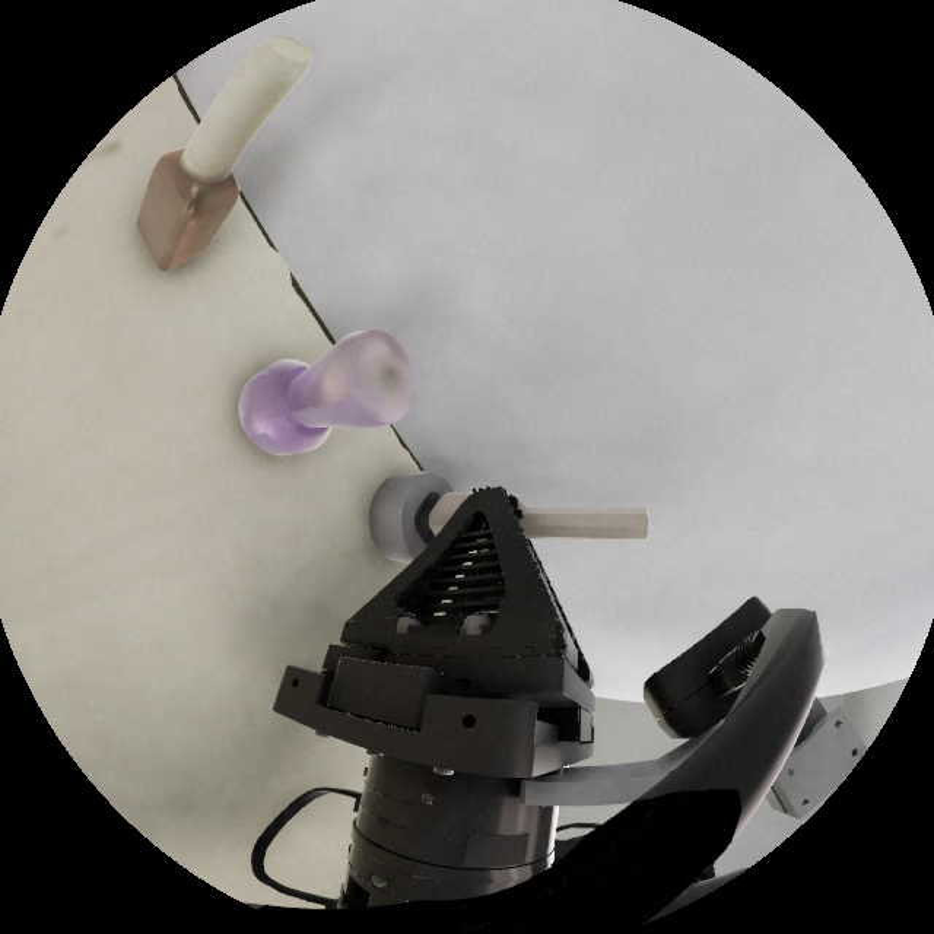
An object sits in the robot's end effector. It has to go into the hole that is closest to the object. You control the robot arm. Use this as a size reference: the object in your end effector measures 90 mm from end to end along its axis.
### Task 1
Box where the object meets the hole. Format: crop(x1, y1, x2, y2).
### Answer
crop(320, 400, 610, 690)
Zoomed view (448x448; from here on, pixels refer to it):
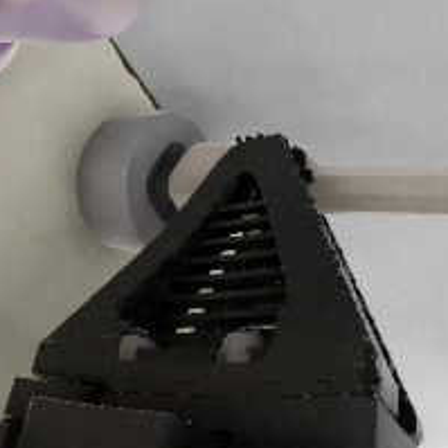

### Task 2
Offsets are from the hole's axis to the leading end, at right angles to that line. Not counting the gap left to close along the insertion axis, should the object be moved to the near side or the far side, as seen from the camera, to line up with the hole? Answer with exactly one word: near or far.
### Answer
near

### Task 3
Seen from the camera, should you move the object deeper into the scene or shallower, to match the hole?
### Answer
Shallower

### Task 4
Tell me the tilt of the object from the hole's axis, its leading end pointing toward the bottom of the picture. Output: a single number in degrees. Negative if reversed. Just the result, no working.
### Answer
0

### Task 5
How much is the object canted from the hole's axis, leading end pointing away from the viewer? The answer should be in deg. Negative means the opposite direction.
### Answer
1

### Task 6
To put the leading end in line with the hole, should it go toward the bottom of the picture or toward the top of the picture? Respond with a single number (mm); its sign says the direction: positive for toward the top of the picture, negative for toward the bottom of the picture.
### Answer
-0.4
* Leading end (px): (191, 185)
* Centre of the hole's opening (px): (175, 185)
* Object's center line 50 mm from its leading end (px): (347, 191)
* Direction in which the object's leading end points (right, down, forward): [-0.84, 0.05, 0.55]
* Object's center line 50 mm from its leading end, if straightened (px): (348, 192)
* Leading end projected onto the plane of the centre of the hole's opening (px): (181, 184)
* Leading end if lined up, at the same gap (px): (185, 185)
